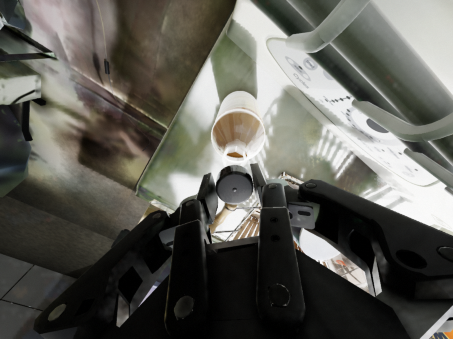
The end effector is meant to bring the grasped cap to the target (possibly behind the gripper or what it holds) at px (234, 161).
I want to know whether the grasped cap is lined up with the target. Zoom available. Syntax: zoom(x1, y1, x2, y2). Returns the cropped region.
zoom(200, 130, 300, 230)
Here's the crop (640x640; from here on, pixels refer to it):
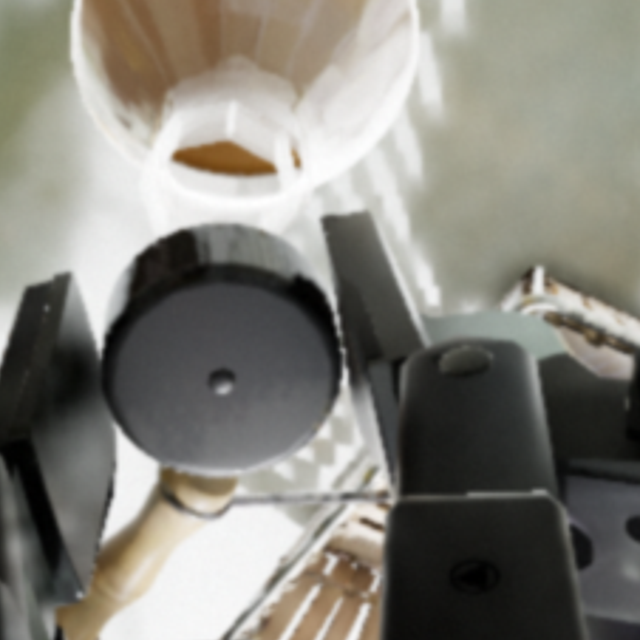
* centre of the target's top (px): [218, 200]
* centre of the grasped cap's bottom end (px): [218, 328]
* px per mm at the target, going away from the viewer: 5.4
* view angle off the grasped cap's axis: 28 degrees
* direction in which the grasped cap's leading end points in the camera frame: [0.03, -0.42, 0.91]
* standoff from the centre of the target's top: 34.9 mm
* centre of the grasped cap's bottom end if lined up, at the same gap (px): [202, 343]
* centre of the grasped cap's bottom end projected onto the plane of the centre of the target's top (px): [231, 186]
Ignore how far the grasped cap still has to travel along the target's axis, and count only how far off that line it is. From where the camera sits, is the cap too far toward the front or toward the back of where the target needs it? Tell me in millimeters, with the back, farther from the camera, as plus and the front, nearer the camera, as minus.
-2.8 mm
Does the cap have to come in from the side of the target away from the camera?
No
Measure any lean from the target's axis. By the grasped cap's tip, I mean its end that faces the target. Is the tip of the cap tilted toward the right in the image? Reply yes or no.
no
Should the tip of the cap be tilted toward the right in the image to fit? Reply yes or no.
yes
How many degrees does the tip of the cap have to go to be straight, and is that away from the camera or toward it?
11°, toward the camera
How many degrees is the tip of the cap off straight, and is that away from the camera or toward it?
11°, away from the camera
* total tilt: 11 degrees
